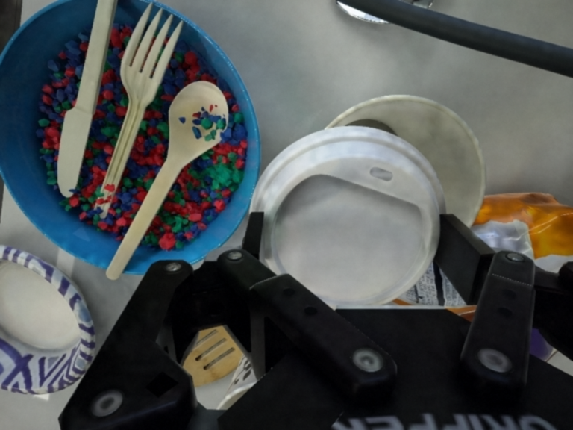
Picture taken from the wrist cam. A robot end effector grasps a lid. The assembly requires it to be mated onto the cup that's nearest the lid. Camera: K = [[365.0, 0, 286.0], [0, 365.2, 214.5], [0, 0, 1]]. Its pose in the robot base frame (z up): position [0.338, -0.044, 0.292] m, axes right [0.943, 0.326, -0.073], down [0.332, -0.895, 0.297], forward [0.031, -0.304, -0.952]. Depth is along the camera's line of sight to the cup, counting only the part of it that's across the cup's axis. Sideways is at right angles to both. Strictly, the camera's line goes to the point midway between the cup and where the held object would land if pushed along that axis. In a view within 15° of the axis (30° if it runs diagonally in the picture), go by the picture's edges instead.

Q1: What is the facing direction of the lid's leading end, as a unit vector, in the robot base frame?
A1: [-0.07, 0.09, -0.99]

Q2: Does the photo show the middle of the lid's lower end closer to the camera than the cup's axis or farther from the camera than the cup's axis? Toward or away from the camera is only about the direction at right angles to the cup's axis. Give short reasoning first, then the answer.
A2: Leading end at (345, 224), cup at (392, 189)
Gap along the axis ≈ 12.0 mm
Pushed straight on, it lands at (343, 216)
Its miss has a component of 2.2 px farther from the camera
Scale that way ≈ 1.93 px/mm
Offset = 2.2 / 1.93 = 1.1 mm
Answer: farther

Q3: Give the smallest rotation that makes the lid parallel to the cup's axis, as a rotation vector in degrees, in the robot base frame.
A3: [-5, -4, 0]

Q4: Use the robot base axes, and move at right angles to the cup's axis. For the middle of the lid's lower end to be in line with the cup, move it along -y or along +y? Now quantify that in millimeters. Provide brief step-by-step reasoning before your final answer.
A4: Move right ≈ 26.8 mm, along [0.66, 0.75, 0.00]
Move farther from the camera ≈ -1.1 mm, along [0.75, -0.66, 0.00]
y: 26.8 × 0.75 + -1.1 × -0.66 = 20.8 mm
Answer: +y, 20.8 mm

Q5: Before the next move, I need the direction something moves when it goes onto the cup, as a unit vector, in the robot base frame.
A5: [0.00, 0.00, -1.00]

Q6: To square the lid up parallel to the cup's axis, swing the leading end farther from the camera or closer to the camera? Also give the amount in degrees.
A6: farther, 6°
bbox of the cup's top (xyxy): [301, 95, 486, 271]
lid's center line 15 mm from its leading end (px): (349, 238)
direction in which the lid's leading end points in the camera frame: [0.04, -0.40, 0.92]
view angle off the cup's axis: 18°
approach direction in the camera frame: [0.07, -0.30, 0.95]
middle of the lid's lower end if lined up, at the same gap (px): (397, 196)
